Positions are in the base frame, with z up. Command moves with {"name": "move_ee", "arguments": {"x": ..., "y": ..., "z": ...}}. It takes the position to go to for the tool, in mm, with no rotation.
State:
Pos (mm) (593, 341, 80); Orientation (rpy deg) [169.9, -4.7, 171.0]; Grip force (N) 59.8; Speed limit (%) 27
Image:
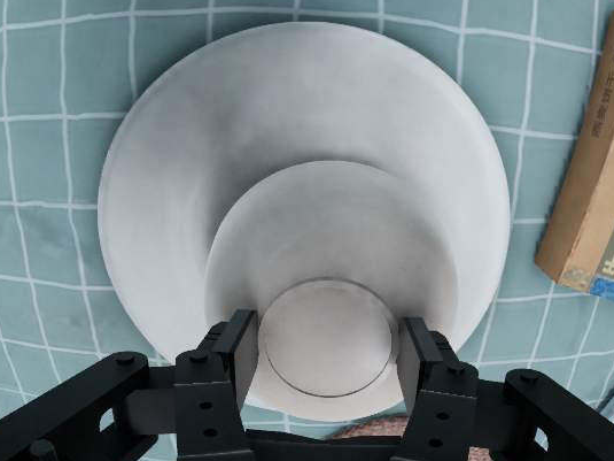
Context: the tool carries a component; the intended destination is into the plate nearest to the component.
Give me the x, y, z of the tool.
(593, 341, 80)
